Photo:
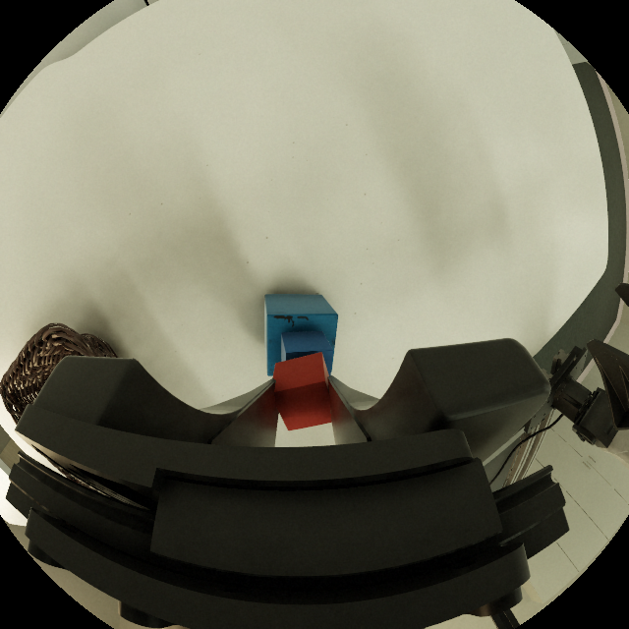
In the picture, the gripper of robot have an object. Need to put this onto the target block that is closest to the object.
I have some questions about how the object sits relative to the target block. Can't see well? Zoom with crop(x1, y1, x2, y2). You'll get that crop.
crop(260, 310, 370, 420)
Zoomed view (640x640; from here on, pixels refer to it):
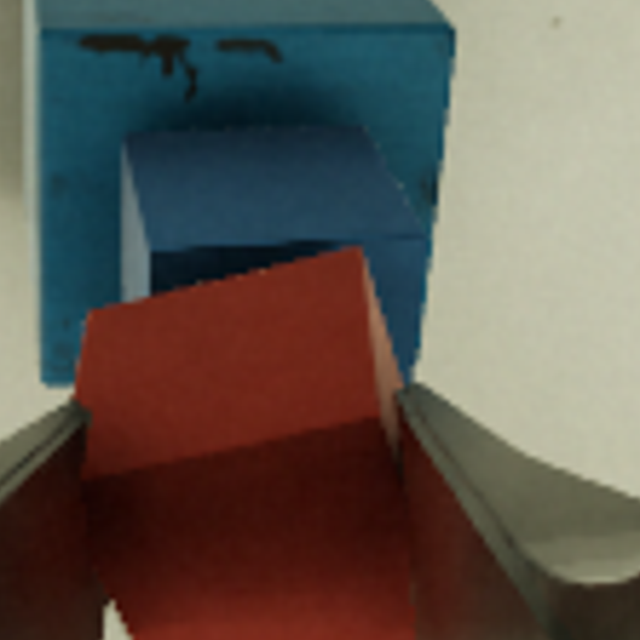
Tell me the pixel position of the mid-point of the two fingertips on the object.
(235, 426)
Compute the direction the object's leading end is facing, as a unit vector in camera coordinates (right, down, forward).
[-0.03, -0.36, 0.93]
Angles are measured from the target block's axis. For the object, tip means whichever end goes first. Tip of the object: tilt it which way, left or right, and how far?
10° to the left
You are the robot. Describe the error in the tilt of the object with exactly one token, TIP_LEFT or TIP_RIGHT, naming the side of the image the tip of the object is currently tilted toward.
TIP_RIGHT
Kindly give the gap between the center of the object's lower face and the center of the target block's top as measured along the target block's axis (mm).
5.0
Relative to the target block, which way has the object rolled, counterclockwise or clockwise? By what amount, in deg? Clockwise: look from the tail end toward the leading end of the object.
18° counterclockwise
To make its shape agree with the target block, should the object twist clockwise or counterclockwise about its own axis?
clockwise
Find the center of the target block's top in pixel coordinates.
(285, 361)
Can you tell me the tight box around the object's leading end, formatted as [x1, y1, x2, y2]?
[85, 242, 427, 520]
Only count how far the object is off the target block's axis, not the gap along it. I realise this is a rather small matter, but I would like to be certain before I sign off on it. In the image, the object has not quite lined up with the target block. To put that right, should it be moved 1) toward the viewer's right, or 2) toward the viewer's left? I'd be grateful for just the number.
1
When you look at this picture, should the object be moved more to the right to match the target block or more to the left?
right
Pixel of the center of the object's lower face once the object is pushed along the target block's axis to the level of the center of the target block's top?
(254, 365)
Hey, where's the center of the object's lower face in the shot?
(262, 390)
